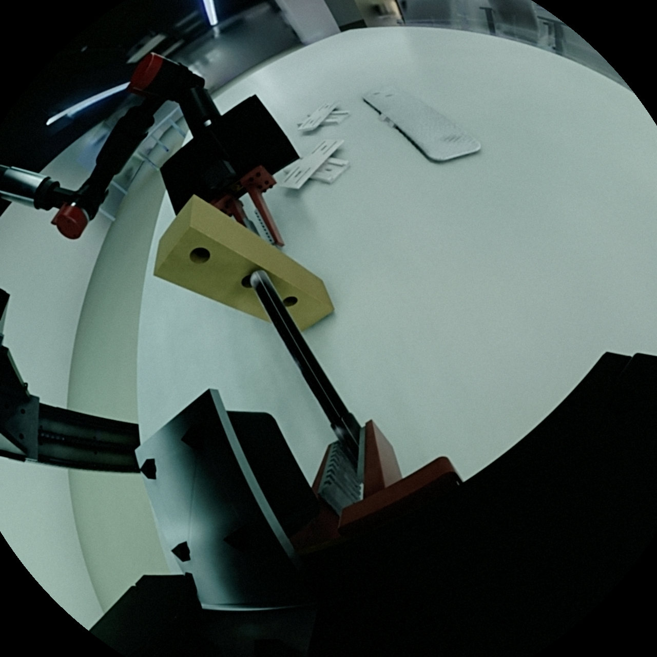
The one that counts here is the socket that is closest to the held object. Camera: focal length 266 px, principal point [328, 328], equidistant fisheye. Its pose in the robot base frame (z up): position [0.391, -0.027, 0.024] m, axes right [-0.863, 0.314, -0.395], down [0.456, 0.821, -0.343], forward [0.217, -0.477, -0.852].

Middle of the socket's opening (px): [250, 281]
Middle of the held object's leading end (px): [256, 275]
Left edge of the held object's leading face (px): [248, 278]
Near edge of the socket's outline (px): [249, 275]
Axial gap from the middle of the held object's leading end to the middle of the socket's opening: 4 mm
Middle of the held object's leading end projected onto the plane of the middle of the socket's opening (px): [255, 271]
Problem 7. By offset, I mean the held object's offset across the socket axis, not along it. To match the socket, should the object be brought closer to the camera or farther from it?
Farther
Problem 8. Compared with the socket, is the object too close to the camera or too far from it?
Too close
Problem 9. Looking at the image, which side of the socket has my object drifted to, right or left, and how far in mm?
Right, 5 mm
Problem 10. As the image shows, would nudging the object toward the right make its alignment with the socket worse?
Yes
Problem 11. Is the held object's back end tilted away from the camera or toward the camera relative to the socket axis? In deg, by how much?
Away, 4 deg
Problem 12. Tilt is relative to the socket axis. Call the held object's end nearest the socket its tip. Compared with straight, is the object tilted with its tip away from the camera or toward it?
It's tilted with its tip toward the camera.
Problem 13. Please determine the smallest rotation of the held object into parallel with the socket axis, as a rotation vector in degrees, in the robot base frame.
[10, 0, -9]
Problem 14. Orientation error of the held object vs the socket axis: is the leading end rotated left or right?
Left
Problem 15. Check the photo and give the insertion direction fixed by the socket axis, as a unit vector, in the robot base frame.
[0.00, -1.00, 0.00]
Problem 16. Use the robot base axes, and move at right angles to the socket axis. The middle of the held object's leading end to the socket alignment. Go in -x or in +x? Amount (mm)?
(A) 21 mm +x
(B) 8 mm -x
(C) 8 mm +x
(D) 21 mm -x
C
